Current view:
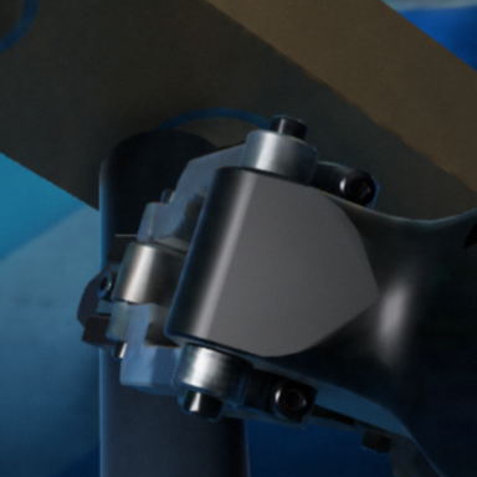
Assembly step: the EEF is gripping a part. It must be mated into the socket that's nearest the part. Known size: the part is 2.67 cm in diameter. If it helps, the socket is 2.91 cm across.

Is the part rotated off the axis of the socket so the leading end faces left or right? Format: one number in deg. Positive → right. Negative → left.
-1

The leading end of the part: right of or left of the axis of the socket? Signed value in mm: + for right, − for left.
-10.9

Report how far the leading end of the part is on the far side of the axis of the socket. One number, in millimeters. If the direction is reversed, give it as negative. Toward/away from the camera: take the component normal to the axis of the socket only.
-13.3

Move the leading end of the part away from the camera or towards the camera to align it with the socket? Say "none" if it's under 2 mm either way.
away

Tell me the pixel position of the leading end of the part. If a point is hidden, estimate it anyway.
(164, 175)

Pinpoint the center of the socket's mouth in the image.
(215, 165)

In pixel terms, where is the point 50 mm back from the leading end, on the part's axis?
(170, 364)

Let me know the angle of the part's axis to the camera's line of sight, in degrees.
46°

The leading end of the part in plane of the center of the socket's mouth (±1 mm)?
no

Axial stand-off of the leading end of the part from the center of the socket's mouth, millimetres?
15.4 mm

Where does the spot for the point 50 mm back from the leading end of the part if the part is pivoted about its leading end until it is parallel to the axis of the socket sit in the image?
(168, 365)

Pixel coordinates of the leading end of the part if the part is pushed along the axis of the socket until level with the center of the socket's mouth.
(163, 123)
